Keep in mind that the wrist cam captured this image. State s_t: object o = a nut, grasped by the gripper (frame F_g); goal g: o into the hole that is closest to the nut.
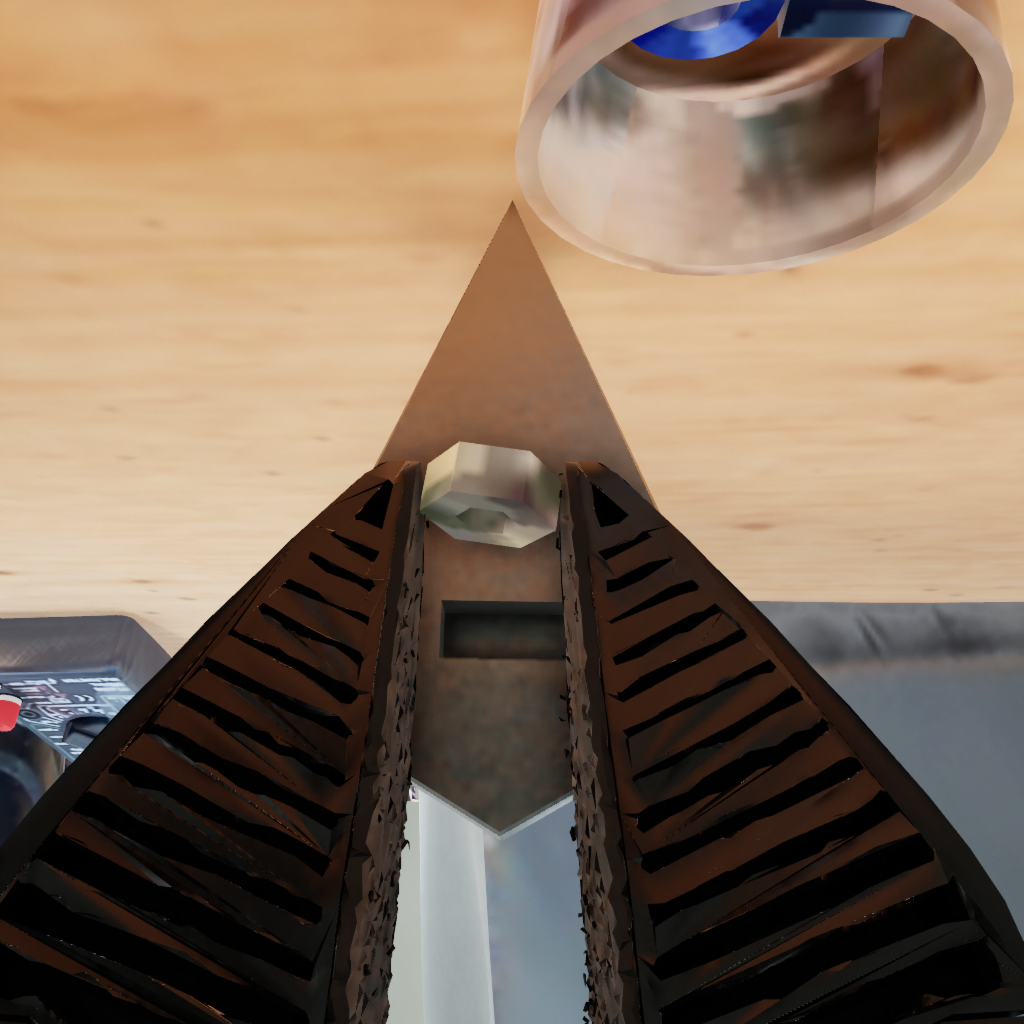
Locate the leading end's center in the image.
(491, 520)
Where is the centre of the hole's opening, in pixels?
(503, 629)
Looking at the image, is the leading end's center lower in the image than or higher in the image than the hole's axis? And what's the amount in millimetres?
higher, 6.0 mm
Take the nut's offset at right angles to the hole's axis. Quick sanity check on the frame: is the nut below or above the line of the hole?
Above
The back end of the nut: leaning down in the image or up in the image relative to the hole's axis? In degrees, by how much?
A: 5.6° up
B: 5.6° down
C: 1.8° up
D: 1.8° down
A
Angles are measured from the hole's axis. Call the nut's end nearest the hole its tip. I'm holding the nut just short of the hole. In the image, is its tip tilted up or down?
Down
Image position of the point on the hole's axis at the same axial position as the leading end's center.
(501, 579)
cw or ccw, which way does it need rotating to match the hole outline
ccw
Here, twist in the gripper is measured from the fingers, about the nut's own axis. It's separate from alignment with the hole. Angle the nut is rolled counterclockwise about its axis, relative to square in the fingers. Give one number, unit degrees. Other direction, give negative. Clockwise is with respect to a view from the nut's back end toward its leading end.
-8.4
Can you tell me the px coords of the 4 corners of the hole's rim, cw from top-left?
(441, 600), (567, 602), (567, 660), (439, 657)
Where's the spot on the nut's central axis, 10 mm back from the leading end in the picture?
(490, 476)
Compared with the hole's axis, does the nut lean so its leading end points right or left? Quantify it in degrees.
left, 0.8°
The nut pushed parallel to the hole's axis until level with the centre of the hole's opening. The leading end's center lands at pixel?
(495, 579)
